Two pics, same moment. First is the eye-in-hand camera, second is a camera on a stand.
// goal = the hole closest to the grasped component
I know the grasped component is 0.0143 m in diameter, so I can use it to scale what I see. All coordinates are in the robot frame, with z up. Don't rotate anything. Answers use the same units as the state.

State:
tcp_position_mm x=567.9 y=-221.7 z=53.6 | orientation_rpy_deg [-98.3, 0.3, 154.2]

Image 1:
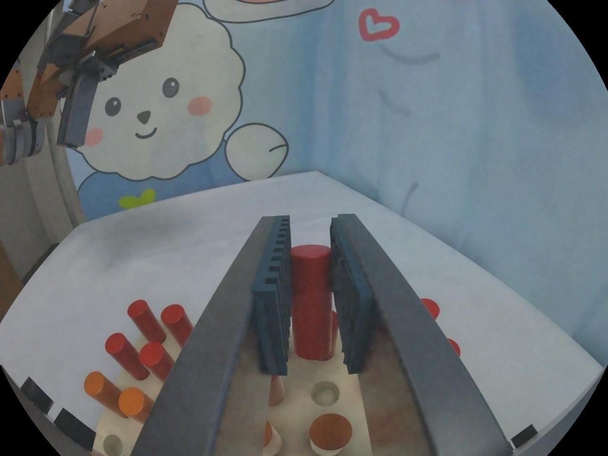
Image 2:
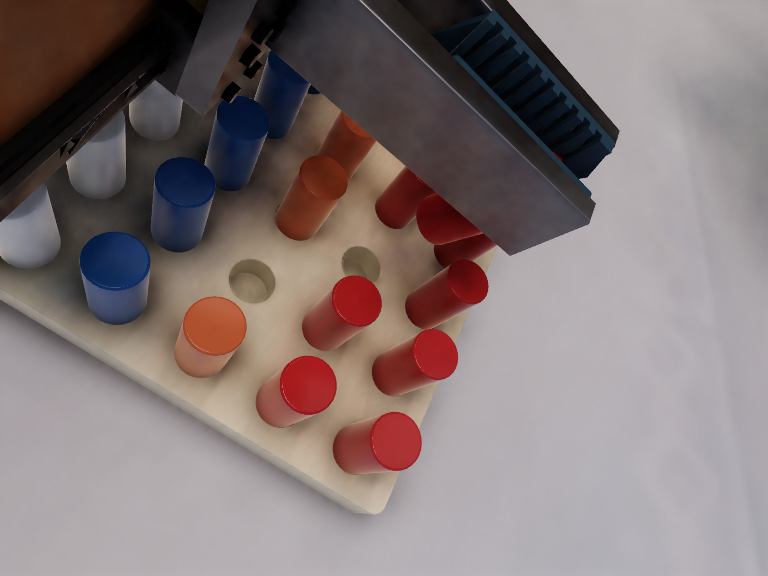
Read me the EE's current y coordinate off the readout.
-221.7 mm
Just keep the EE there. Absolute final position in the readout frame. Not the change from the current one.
x=567.9 y=-221.7 z=53.6
